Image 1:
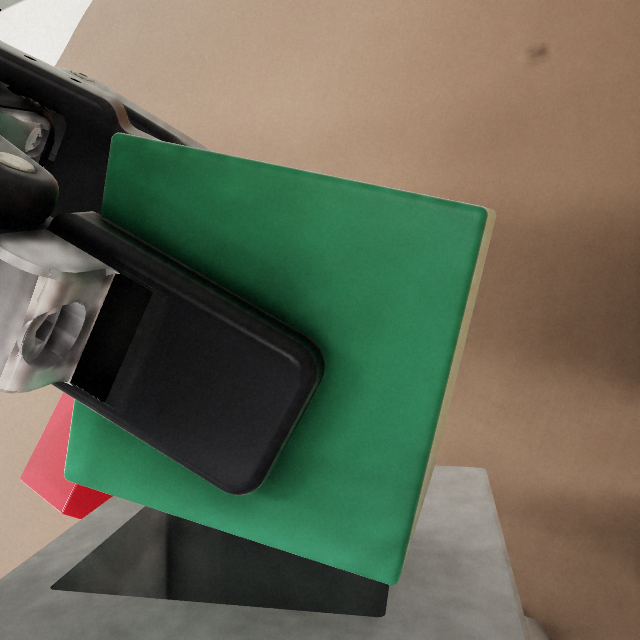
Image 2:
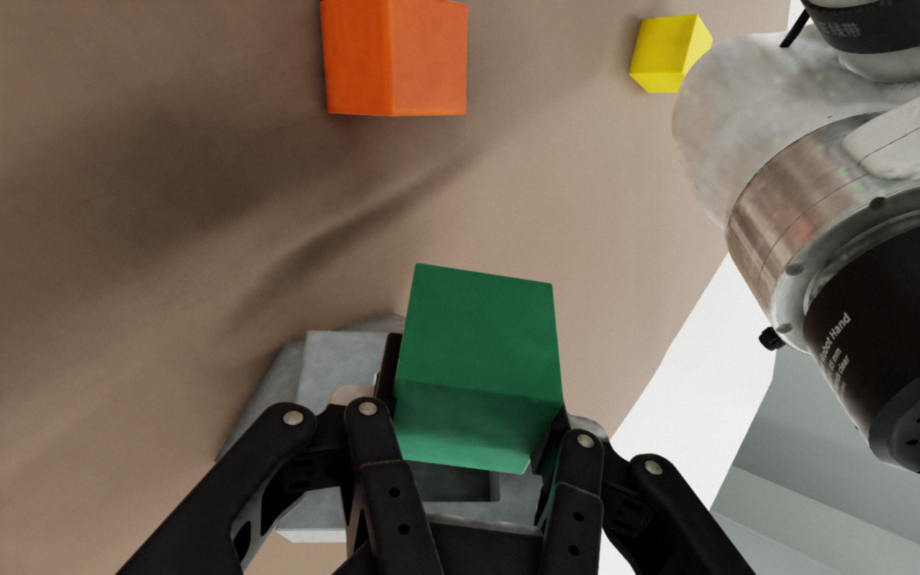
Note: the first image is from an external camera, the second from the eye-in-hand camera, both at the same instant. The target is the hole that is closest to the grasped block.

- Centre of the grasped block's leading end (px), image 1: (275, 471)
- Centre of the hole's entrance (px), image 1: (252, 538)
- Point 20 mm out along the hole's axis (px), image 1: (252, 427)
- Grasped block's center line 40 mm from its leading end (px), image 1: (324, 230)
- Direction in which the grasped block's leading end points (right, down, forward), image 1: [-0.20, 0.96, 0.19]
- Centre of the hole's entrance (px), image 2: (433, 433)
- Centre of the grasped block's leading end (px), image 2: (459, 406)
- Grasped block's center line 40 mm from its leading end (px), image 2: (478, 341)
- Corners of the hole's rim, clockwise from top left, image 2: (373, 373), (493, 375), (500, 501), (363, 501)
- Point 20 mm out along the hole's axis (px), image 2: (435, 417)
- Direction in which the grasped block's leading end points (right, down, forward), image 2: [-0.16, 0.69, 0.71]
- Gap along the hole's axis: 15.0 mm
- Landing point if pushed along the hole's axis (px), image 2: (456, 419)
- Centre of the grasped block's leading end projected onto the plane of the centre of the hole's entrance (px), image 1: (274, 561)

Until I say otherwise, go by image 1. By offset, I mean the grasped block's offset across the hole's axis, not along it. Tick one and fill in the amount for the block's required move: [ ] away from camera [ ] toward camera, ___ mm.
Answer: Away from camera, 10.2 mm

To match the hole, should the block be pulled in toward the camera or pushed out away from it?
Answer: Pushed out

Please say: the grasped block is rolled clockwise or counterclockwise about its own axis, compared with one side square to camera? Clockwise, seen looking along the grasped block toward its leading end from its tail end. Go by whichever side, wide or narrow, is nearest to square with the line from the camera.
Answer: Clockwise

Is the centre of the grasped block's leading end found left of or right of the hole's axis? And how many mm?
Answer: Right, 3.9 mm

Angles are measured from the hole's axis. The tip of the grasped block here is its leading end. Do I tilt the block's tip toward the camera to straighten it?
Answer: Yes.

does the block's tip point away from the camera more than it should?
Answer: yes

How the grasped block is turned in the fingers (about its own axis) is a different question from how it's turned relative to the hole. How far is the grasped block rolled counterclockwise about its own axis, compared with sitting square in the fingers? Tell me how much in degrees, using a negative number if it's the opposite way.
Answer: -0.5

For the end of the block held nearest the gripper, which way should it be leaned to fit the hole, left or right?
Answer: left

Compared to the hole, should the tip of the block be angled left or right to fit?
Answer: Right.

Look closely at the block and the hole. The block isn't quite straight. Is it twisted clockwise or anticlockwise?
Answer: clockwise

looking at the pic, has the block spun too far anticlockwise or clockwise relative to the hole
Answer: clockwise

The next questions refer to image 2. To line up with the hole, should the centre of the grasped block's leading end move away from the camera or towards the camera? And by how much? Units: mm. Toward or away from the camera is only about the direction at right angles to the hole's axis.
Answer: Towards, 7.5 mm

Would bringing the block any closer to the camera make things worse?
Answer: No
